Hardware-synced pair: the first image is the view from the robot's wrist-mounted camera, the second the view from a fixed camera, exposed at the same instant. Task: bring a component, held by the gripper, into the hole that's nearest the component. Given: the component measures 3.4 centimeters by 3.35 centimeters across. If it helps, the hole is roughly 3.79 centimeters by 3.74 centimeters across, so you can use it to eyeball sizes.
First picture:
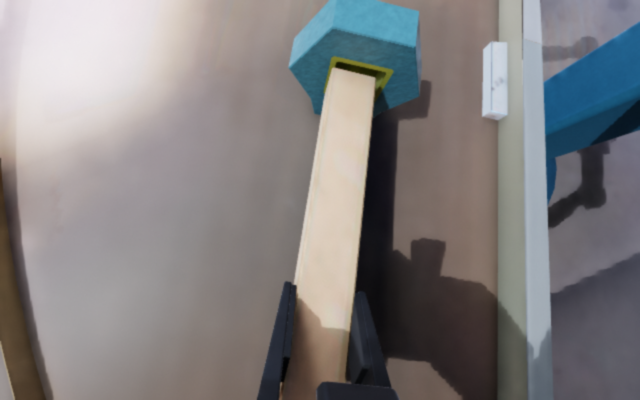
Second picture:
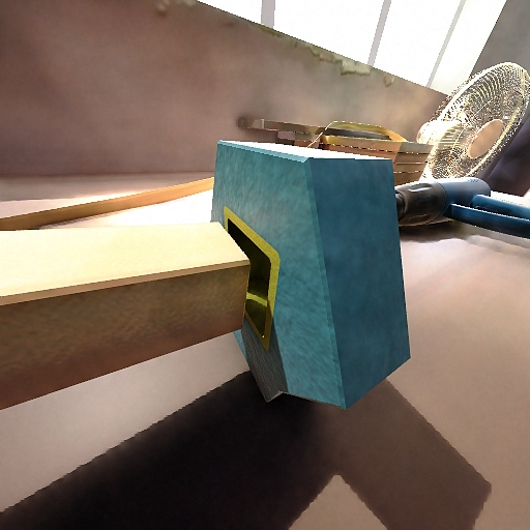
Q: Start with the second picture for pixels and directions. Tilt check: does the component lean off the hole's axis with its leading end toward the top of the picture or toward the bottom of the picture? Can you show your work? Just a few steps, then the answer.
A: Leading end at (230, 273)
50 mm back along its center line: (71, 302)
If it were straight, that would be at (78, 313)
The difference has a component of 11.4 px toward the top of the picture
At about 3.28 px/mm, that's 11.4 / 3.28 = 3.5 mm
Its tail end leans asin(3.5 / 50) = 4° that way, so its leading end points toward the bottom of the picture
Final answer: down
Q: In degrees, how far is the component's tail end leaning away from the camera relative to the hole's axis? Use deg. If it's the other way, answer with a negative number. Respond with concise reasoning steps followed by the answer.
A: If it were straight, the component would be seen about 75° from end-on
It's seen about 72° from end-on
Its tail end leans 75 - 72 = 3° nearer to the camera, so its leading end points further from the camera
Final answer: -3
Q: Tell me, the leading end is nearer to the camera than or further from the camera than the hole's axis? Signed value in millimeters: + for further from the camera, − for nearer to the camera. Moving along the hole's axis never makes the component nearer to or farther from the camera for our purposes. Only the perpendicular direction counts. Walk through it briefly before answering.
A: The second picture: leading end at (230, 273), hole at (244, 276)
The first picture: leading end at (348, 87), hole at (355, 83)
Let g be the gap along the axis, d the offset away from the second picture's camera, and s the offset downward in the second picture
s ≈ -2.4 mm
In the second picture it looks 5.5 mm out along the axis: 0.94 g + 0.33 d + 0.01 s = 5.5
In the first picture it looks -4.6 mm across the axis (right is positive): -0.87 d + 0.5 s = -4.6
Solving: g = 4.5 mm, d = 3.9 mm
Final answer: 3.9
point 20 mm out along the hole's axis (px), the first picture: (352, 105)
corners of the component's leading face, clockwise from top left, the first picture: (332, 66), (377, 77), (362, 105), (324, 96)
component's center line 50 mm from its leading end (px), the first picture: (341, 144)
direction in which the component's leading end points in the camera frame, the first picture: [0.14, -0.95, 0.28]
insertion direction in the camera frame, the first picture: [0.15, -0.97, 0.19]
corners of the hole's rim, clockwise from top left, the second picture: (227, 216), (271, 260), (263, 339), (230, 284)
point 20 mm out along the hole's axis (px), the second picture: (195, 289)
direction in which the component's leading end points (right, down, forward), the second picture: [0.86, -0.15, 0.48]
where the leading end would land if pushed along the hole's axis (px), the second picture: (240, 271)
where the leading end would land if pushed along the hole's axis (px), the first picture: (349, 82)
